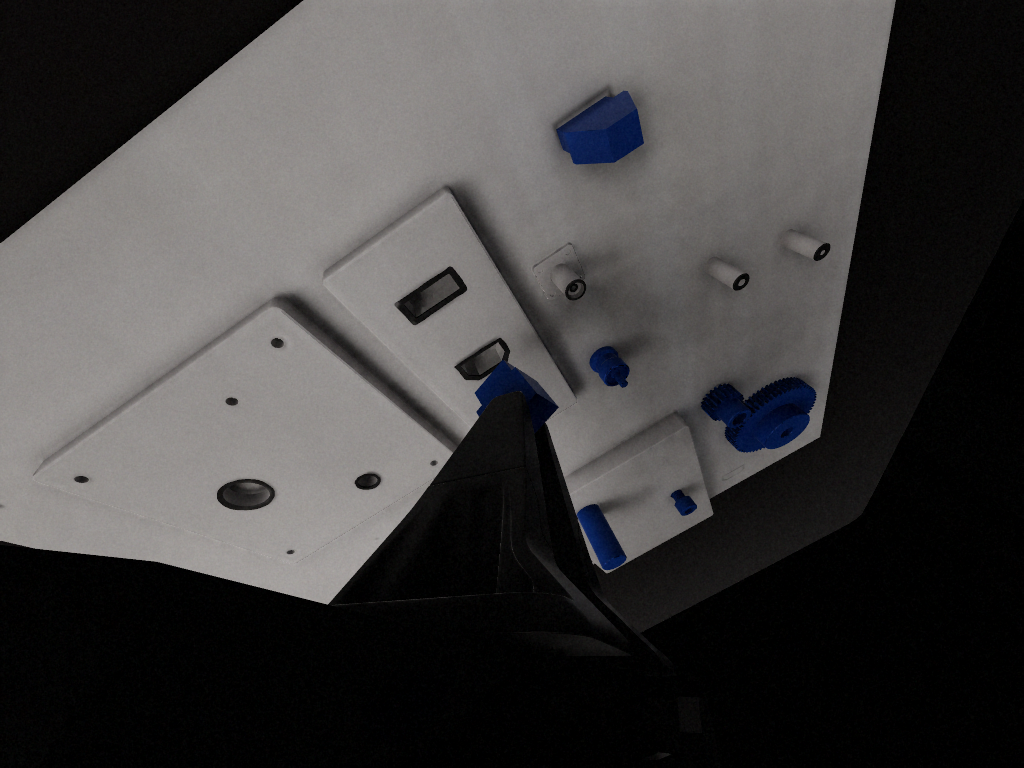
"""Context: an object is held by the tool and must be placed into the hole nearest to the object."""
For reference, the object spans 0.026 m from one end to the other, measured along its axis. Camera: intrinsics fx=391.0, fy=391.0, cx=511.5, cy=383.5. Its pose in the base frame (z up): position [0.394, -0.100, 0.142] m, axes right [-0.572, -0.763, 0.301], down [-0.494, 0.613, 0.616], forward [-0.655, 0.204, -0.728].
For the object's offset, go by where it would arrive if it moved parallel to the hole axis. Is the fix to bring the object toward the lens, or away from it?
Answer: Away from the lens, 6 mm.

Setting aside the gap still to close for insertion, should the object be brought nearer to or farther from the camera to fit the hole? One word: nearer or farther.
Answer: farther

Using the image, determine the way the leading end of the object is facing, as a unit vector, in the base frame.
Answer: [0.03, 0.13, -0.99]

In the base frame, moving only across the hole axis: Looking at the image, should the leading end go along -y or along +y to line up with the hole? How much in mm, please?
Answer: +y, 3 mm

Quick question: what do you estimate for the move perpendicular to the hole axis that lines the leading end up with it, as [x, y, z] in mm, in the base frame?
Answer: [-5.1, 2.8, 0.0]

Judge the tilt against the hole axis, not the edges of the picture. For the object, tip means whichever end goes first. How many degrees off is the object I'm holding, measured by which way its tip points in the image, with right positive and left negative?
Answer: -7°
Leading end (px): (496, 380)
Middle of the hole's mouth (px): (485, 362)
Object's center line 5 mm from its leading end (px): (501, 388)
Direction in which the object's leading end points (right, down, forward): [-0.41, -0.55, 0.73]
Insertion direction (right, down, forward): [-0.30, -0.62, 0.73]
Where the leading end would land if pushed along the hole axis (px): (482, 351)
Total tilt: 8°
